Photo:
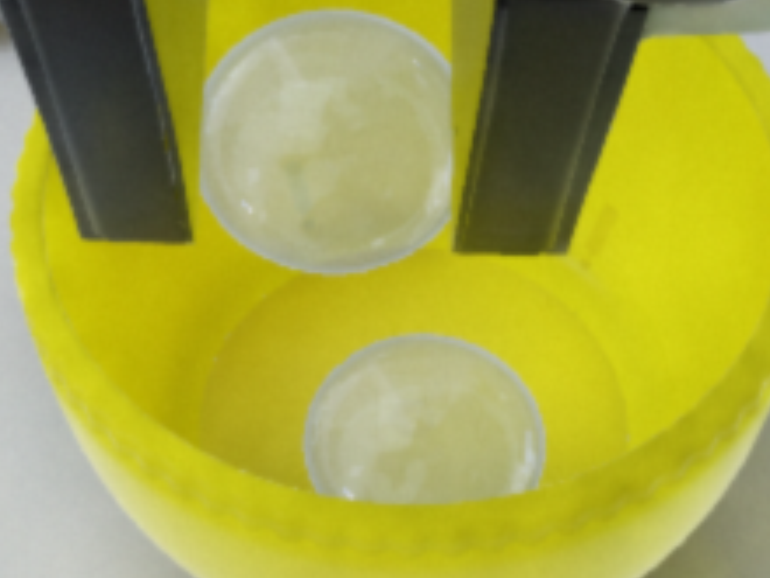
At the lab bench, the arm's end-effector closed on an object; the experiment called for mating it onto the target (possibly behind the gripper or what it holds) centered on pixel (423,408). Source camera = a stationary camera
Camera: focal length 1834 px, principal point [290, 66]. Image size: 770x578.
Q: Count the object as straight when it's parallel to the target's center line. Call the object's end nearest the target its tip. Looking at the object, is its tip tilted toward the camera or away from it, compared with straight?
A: away
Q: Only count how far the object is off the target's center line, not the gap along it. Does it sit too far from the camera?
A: No.
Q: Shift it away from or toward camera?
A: Away
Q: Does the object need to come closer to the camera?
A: No.
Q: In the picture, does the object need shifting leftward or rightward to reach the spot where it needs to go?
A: It needs shifting rightward.
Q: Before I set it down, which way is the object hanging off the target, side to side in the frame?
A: Left
